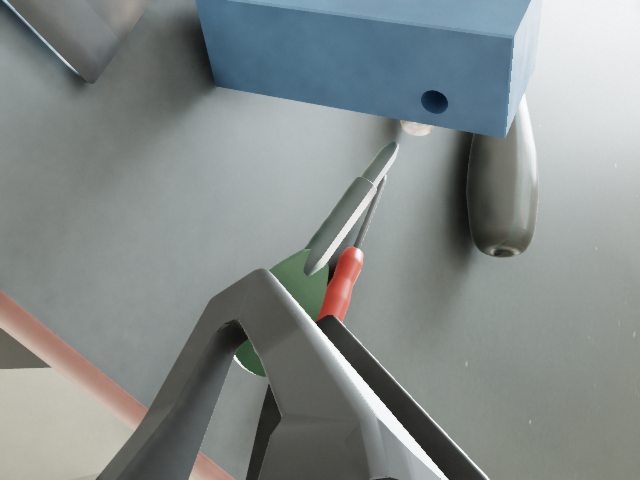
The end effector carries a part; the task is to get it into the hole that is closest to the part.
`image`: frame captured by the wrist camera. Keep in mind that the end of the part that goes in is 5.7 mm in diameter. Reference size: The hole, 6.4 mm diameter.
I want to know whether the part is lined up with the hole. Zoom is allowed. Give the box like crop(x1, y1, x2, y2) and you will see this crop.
crop(320, 60, 510, 250)
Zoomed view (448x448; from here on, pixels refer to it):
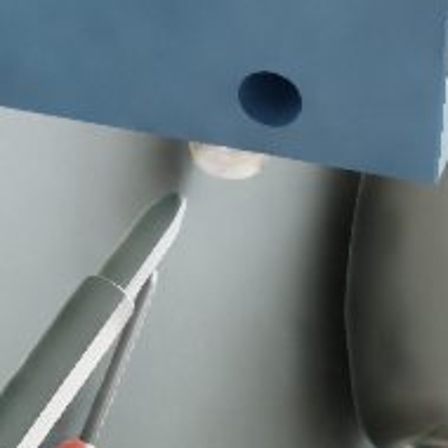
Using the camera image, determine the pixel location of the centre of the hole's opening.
(269, 99)
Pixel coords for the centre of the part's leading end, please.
(178, 196)
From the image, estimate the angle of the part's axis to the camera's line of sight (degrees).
62.7°
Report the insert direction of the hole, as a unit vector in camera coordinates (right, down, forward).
[0.40, -0.69, 0.61]
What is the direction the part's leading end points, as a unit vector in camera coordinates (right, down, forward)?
[0.56, -0.77, 0.31]
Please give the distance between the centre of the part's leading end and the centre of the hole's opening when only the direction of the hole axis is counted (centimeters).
1.13 cm
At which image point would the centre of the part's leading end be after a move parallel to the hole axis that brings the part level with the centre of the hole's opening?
(217, 128)
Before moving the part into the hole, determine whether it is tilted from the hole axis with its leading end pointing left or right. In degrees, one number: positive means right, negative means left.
6.4
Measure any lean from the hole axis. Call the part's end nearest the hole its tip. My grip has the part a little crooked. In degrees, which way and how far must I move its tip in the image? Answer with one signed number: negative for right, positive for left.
6.4°
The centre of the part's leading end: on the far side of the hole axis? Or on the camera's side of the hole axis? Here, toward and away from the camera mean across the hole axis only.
Far side
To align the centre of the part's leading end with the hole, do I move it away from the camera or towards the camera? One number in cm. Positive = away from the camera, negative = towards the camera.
-0.64
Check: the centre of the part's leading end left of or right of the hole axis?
Left
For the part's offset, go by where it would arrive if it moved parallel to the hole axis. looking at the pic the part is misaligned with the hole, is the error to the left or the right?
to the left
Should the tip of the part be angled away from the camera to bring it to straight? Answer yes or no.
yes
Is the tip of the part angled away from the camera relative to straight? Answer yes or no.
no
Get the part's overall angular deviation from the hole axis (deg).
19.7°
